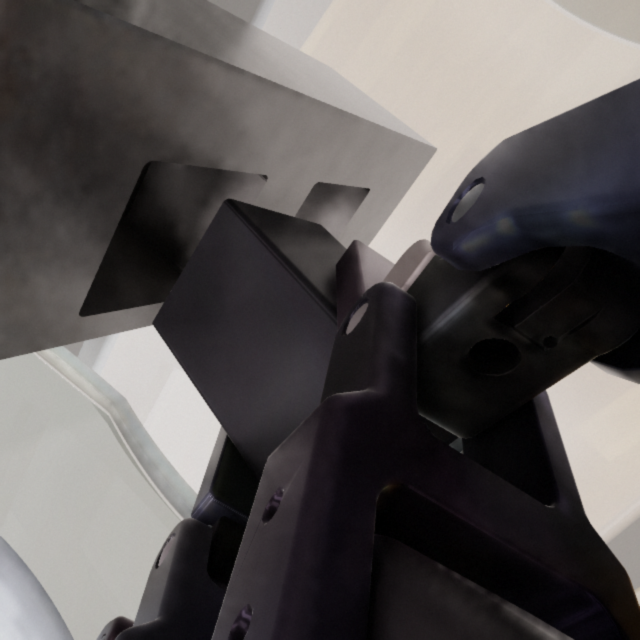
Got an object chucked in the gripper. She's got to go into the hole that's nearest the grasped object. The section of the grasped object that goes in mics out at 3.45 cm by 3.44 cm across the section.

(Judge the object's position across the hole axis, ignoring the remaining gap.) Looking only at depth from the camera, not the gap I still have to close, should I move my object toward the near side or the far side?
Toward the near side.
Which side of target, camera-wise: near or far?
Far.
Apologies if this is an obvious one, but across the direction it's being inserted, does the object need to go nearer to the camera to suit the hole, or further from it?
nearer
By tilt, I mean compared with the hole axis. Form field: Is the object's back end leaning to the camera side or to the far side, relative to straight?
The back end leans 10° to the camera side.
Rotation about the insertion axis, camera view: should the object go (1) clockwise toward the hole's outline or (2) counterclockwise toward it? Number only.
2
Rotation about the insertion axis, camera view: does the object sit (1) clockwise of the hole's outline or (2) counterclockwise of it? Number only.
1
